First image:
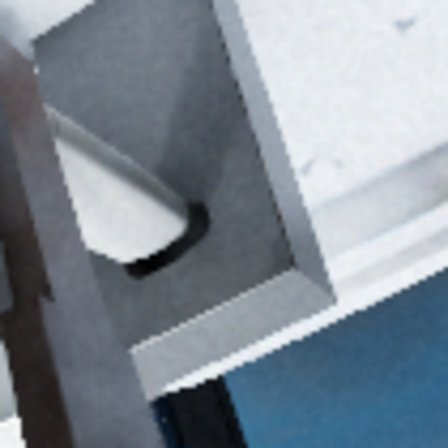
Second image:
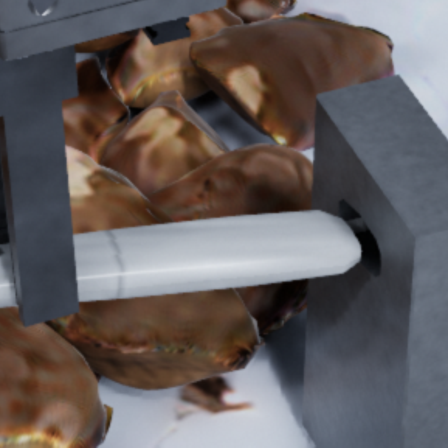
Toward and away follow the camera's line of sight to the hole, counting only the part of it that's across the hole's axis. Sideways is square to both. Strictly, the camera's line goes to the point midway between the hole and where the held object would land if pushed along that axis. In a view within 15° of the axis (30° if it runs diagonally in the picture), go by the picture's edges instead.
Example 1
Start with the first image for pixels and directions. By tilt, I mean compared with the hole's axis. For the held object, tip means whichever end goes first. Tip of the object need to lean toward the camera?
Yes
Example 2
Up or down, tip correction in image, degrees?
Down 2.1°
